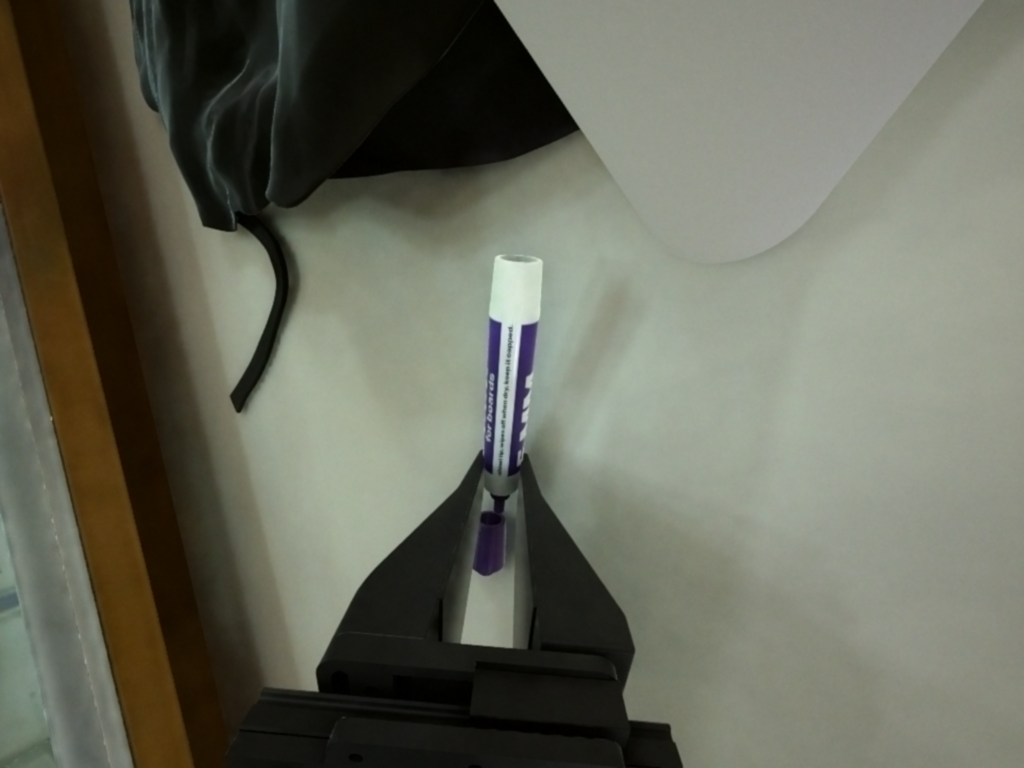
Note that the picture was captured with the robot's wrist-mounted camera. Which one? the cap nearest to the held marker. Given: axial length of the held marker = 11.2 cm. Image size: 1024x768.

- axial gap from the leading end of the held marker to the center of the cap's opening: 7.4 mm
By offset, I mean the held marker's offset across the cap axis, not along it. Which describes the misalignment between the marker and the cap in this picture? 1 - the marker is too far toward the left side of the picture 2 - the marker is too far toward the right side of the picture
2
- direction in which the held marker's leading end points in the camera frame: [-0.07, 0.87, 0.49]
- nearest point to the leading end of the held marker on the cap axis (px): (491, 504)
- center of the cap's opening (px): (490, 518)
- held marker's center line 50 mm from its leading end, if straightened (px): (508, 407)
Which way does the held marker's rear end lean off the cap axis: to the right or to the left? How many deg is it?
left, 1 degree
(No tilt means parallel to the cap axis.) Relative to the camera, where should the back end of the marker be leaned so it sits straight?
Away from the camera
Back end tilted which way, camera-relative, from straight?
Toward the camera.
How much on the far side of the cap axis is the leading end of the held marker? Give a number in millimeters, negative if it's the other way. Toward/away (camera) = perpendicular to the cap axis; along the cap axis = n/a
-5.9
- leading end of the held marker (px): (498, 512)
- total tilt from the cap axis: 19 degrees
